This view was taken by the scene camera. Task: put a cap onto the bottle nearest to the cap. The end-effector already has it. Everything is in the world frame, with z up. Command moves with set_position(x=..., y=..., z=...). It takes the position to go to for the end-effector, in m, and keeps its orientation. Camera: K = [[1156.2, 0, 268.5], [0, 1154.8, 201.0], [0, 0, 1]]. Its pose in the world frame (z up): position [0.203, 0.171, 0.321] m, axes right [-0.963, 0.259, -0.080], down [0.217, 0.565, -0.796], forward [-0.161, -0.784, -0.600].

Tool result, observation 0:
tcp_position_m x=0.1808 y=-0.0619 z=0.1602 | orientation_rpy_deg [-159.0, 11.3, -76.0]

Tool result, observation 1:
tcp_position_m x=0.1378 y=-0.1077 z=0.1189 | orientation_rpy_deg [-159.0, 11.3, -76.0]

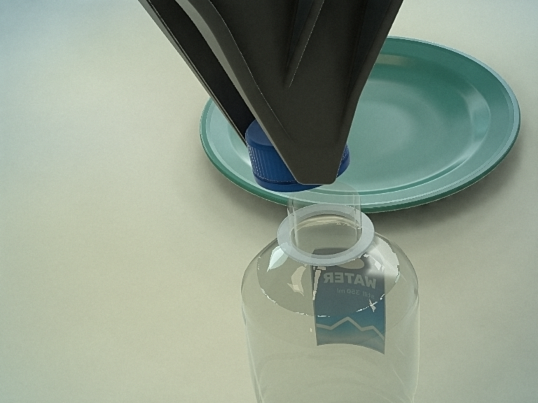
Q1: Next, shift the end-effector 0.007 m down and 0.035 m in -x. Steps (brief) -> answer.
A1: Now at x=0.1378 y=-0.1077 z=0.1189
Move by x=-0.0350 y=0.0000 z=-0.0070
x: 0.1378 - 0.0350 = 0.1028
y: -0.1077 + 0.0000 = -0.1077
z: 0.1189 - 0.0070 = 0.1119
Final answer: set_position(x=0.1028, y=-0.1077, z=0.1119)
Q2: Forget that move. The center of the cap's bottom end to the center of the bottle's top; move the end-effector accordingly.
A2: set_position(x=0.1300, y=-0.1139, z=0.0990)
